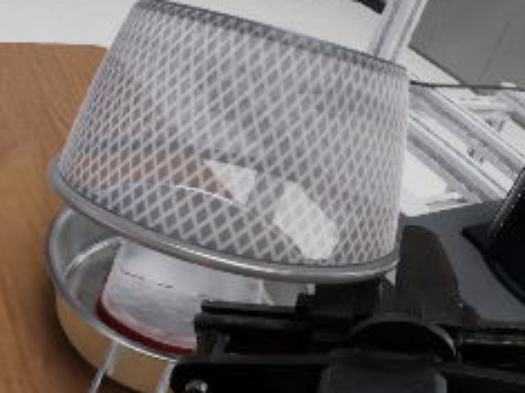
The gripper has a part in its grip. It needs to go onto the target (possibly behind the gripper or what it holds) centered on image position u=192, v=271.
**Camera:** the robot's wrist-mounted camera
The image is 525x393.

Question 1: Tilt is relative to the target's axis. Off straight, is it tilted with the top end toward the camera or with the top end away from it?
Top away
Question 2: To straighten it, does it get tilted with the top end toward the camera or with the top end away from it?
Top toward
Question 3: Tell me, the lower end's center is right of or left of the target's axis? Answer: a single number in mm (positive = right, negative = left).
4.2
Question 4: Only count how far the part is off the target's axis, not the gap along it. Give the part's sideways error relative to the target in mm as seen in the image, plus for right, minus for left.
+4.2 mm
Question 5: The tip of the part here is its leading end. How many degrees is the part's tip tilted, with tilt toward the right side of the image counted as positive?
4°
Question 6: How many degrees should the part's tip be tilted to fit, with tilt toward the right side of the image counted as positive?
-4°
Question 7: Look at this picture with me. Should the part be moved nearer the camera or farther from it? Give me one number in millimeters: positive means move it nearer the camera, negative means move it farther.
-4.2 mm
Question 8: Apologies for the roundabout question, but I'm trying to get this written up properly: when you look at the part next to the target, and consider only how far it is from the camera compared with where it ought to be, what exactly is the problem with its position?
It's too close to the camera
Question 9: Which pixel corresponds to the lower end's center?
[227, 205]
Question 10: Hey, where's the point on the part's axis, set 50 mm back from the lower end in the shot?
[270, 47]
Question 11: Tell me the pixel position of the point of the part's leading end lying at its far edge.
[241, 168]
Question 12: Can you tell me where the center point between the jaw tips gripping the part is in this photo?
[390, 257]
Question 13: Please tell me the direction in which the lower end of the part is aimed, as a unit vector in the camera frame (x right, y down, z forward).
[-0.28, 0.90, 0.34]
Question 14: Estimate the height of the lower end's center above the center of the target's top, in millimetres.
32.2 mm
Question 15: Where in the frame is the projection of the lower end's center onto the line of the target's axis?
[216, 194]
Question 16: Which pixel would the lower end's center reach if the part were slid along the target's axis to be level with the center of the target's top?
[201, 282]
